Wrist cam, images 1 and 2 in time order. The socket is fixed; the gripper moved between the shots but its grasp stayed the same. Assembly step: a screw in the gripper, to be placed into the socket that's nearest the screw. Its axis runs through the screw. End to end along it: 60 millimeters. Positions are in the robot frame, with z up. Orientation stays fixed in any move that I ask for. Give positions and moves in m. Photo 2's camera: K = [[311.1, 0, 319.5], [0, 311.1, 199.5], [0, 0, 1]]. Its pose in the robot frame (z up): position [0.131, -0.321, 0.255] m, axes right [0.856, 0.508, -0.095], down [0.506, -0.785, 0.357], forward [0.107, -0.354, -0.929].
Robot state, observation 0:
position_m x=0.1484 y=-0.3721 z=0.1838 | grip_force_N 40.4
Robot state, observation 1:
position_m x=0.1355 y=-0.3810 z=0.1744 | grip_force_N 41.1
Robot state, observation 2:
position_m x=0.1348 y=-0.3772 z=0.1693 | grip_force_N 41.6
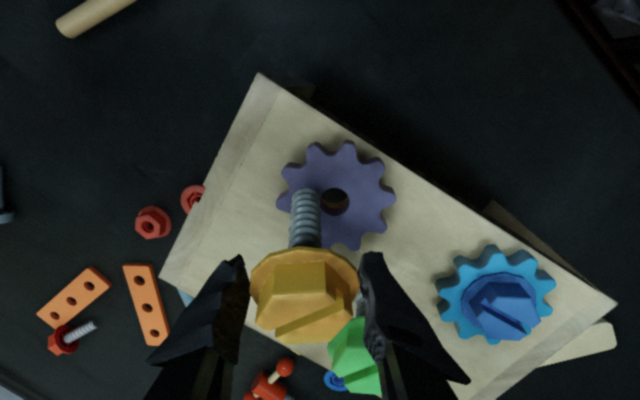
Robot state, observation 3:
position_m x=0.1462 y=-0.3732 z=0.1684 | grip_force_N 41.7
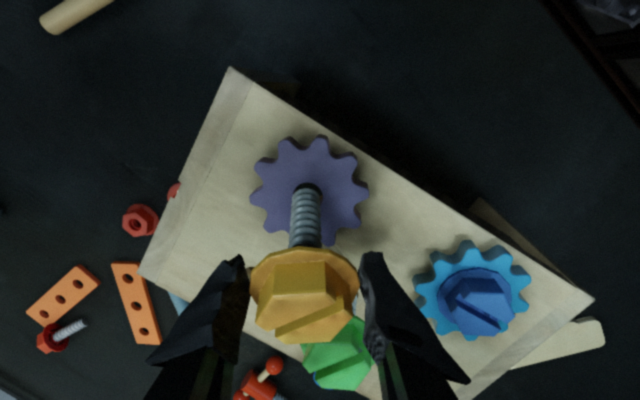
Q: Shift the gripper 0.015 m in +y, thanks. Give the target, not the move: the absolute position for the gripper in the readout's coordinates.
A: x=0.1462 y=-0.3582 z=0.1684
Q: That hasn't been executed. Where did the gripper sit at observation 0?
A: x=0.1484 y=-0.3721 z=0.1838
